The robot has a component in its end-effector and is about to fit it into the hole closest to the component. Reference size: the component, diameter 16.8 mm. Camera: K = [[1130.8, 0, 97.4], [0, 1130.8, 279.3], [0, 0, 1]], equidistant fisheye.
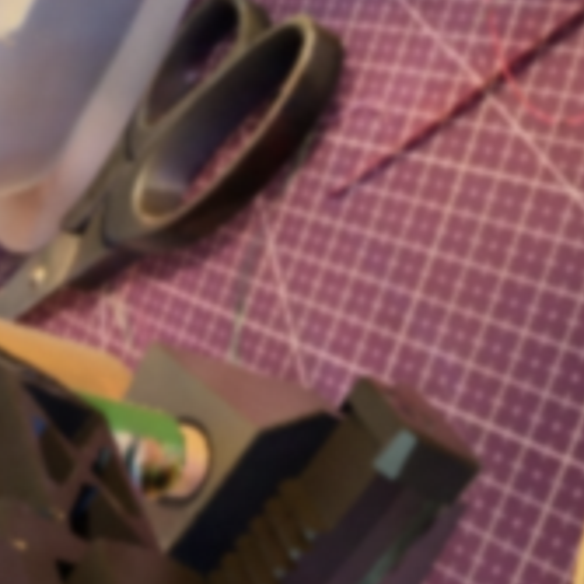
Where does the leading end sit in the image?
x=183, y=462
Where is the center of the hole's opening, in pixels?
x=178, y=463
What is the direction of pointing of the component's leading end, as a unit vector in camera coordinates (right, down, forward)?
[0.78, 0.25, 0.57]
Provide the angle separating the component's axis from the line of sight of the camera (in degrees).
48 degrees
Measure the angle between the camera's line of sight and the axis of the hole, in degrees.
48 degrees
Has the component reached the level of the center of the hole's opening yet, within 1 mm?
yes
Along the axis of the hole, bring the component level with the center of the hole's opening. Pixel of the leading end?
x=185, y=462
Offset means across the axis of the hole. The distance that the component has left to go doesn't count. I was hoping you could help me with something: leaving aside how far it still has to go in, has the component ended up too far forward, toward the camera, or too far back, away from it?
forward
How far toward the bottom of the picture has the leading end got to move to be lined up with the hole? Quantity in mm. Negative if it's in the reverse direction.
0.4
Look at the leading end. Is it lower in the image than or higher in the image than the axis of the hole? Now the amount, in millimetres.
higher, 0.4 mm
